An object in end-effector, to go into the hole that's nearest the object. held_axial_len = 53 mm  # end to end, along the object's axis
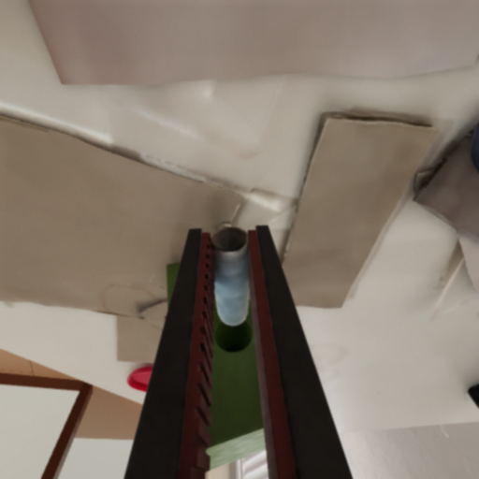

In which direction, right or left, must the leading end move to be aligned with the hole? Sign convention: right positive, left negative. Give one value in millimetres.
-0.2
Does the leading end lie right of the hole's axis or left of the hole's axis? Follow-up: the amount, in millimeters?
Right, 0.2 mm
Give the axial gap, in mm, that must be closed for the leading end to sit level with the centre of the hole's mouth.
21.6 mm
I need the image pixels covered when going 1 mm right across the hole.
1.7
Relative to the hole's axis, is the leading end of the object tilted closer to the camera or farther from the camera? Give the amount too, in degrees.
Farther, 6°
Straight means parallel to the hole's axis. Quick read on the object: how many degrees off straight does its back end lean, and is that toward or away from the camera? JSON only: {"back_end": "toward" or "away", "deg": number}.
{"back_end": "toward", "deg": 6}
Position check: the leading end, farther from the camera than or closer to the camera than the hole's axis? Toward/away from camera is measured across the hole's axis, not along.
Closer
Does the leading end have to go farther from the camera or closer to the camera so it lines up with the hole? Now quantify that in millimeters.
Farther, 1.7 mm
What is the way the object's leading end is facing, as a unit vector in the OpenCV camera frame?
[0.00, 0.73, 0.68]
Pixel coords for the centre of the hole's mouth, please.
[233, 334]
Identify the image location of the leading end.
[233, 313]
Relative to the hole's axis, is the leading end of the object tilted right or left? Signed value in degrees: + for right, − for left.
0
